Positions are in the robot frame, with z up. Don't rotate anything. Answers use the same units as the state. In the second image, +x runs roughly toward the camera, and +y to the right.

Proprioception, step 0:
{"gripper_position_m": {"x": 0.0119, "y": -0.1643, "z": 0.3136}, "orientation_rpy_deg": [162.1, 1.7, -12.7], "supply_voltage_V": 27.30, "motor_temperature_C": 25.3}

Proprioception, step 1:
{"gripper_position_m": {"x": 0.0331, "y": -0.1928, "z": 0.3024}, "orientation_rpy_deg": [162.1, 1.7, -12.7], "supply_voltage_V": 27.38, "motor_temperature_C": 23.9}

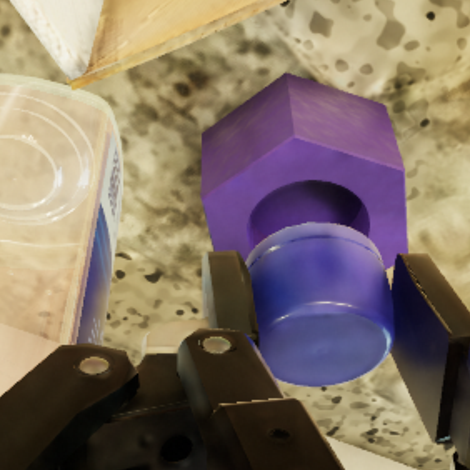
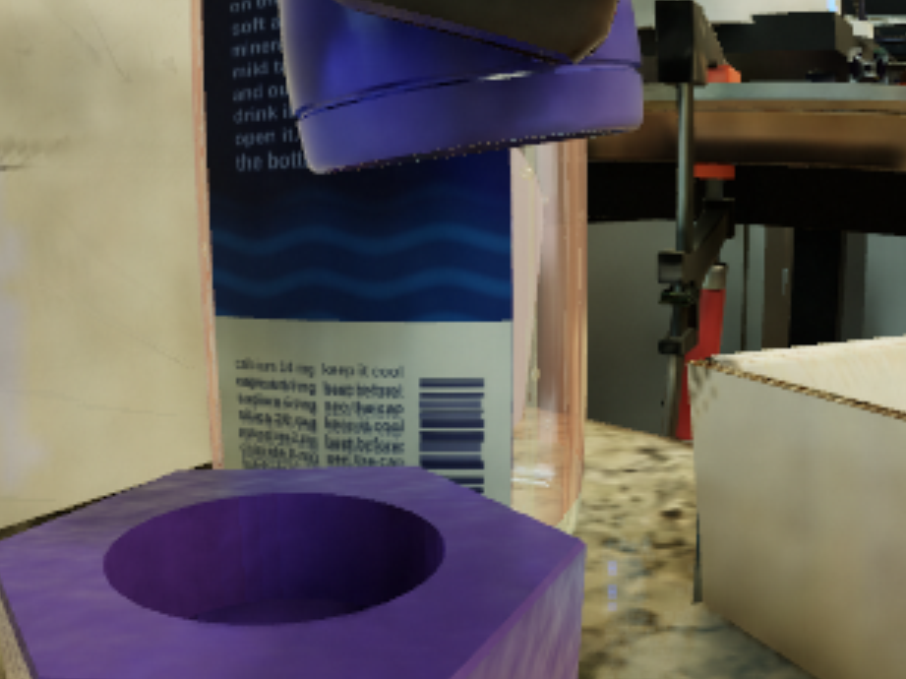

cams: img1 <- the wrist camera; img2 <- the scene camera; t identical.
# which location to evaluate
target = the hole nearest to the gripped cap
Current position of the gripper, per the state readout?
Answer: {"x": 0.0331, "y": -0.1928, "z": 0.3024}
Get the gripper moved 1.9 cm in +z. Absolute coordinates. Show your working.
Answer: Now at {"x": 0.0331, "y": -0.1928, "z": 0.3024}
Move by {"x": 0.0000, "y": 0.0000, "z": 0.0190}
x: 0.0331 + 0.0000 = 0.0331
y: -0.1928 + 0.0000 = -0.1928
z: 0.3024 + 0.0190 = 0.3214
=> {"x": 0.0331, "y": -0.1928, "z": 0.3214}
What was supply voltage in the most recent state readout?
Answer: 27.38 V
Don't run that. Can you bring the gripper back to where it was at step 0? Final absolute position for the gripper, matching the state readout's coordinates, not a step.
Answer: {"x": 0.0119, "y": -0.1643, "z": 0.3136}
